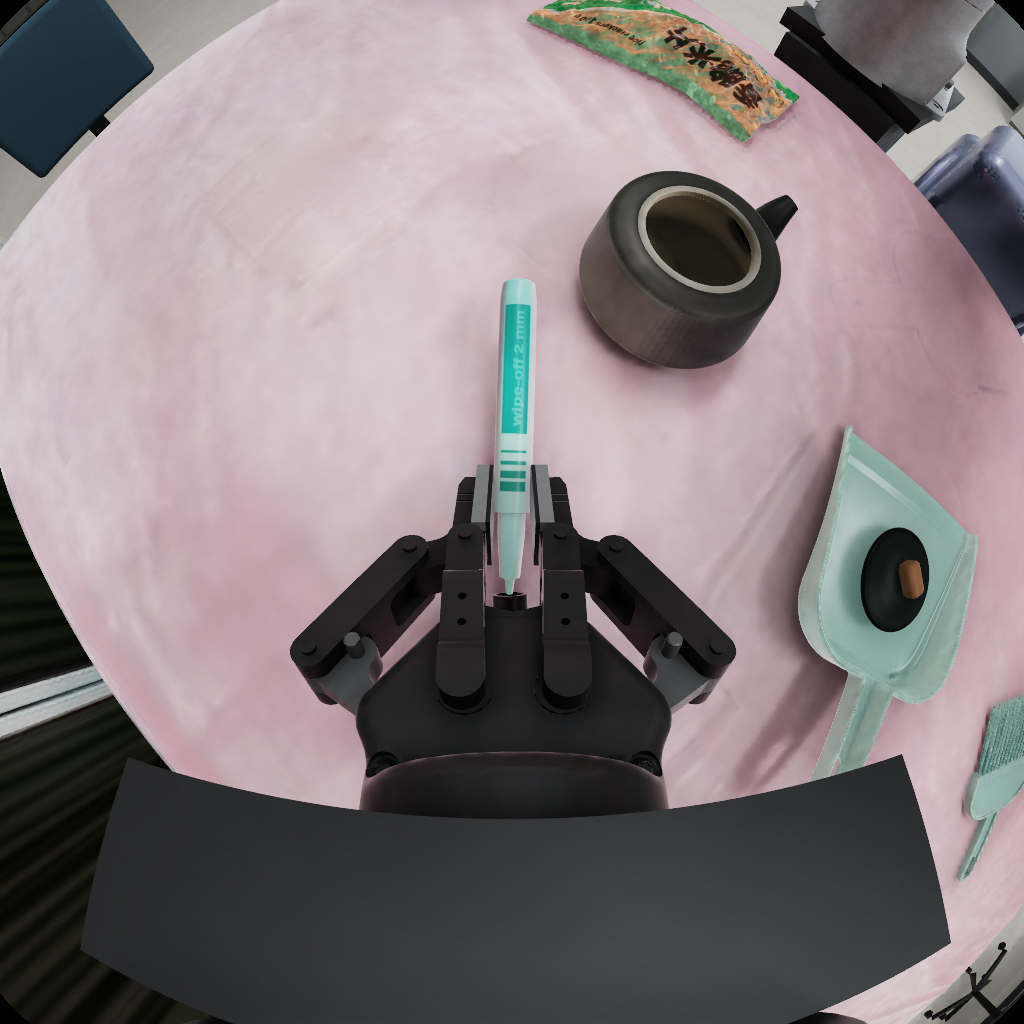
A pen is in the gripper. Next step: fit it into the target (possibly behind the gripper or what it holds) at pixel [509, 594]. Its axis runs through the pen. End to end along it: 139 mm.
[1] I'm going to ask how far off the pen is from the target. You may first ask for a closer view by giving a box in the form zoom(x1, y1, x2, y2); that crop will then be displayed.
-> zoom(460, 530, 560, 630)
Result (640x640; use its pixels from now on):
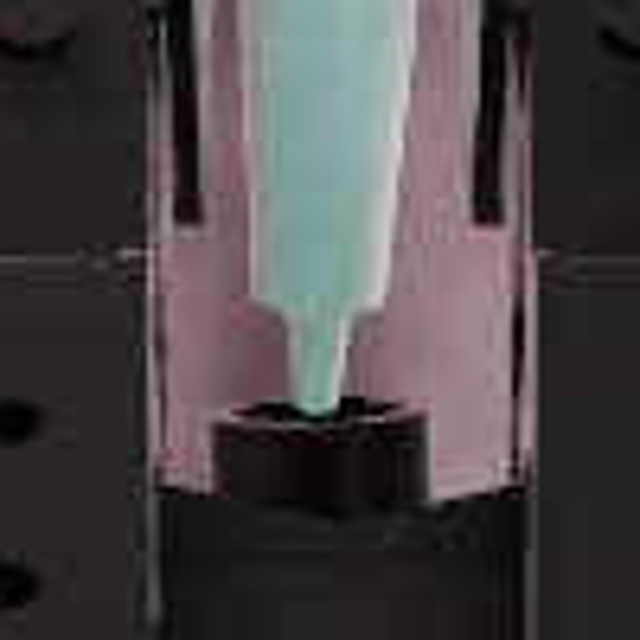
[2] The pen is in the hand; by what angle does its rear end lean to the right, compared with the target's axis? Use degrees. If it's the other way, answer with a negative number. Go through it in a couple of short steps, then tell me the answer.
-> Leading end at (315, 411)
20 mm back along its center line: (324, 128)
If it were straight, that would be at (304, 124)
The difference has a component of 19.7 px to the right
At about 14.58 px/mm, that's 19.7 / 14.58 = 1.4 mm
Its rear end leans asin(1.4 / 20) = 4° that way, so its leading end points to the left
So: 4
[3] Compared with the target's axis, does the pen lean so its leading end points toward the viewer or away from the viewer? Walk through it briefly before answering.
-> If it were straight, the pen would be seen about 82° from end-on
It's seen about 75° from end-on
Its rear end leans 82 - 75 = 7° toward the viewer, so its leading end points away from the viewer
So: Away
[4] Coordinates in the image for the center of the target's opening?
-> (317, 410)
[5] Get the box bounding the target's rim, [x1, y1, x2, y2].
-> [232, 399, 401, 422]
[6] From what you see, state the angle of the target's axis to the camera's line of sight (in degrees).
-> 82
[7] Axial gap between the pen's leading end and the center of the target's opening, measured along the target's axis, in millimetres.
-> 0.9 mm
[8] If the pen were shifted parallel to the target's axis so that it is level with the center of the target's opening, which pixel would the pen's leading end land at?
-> (315, 424)
